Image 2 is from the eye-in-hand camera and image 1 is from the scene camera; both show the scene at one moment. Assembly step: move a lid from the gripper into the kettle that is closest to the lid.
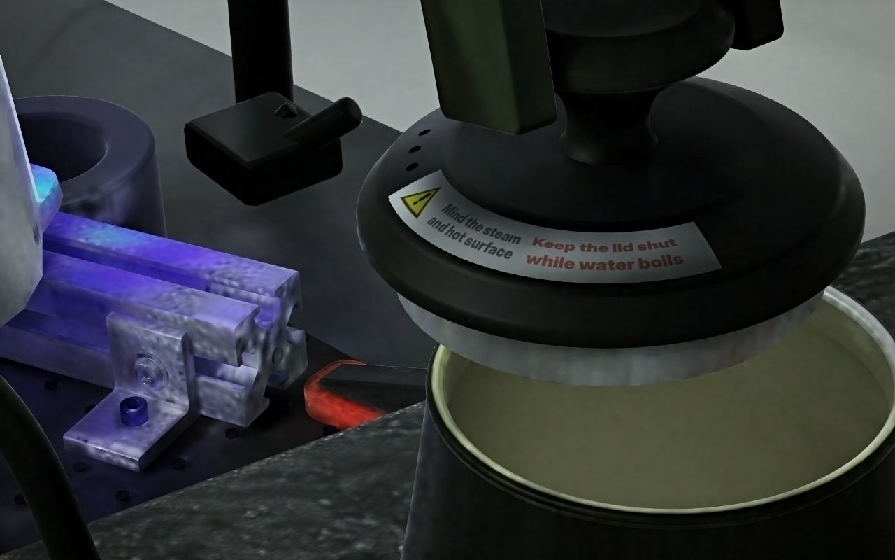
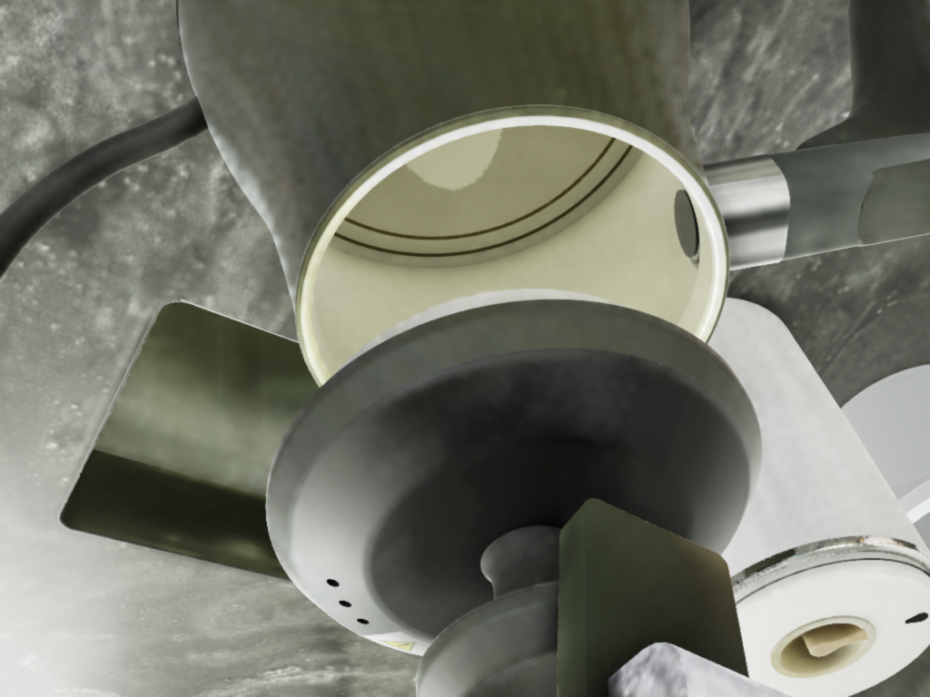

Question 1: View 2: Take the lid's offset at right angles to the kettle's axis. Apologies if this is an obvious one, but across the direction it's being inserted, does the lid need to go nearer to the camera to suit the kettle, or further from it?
nearer
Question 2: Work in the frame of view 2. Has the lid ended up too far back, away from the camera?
Yes
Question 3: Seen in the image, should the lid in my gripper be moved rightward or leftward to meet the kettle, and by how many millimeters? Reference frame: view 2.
Rightward, 8 mm
